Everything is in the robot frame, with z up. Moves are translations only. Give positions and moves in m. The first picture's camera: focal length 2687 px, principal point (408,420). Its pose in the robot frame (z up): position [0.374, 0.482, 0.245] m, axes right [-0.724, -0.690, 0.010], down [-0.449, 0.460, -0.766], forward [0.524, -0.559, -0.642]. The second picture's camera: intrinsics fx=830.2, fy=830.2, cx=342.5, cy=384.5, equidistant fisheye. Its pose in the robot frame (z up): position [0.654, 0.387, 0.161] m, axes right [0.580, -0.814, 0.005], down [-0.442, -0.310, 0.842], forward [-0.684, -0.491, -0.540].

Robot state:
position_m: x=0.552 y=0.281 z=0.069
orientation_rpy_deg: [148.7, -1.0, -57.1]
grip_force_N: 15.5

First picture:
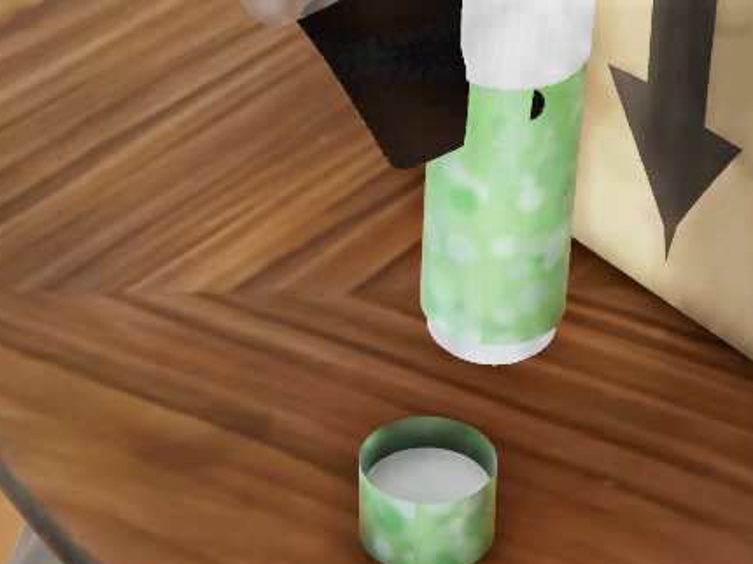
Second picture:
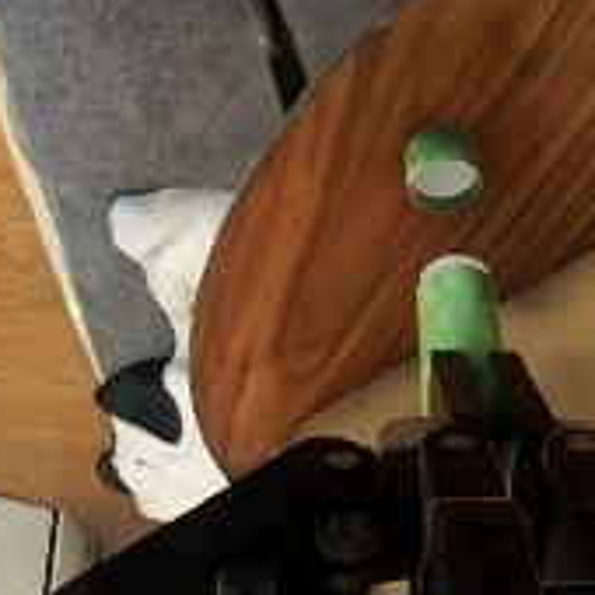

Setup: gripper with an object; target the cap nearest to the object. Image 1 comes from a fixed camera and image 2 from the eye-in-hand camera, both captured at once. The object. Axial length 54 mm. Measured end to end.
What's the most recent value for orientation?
[148.7, -1.0, -57.1]
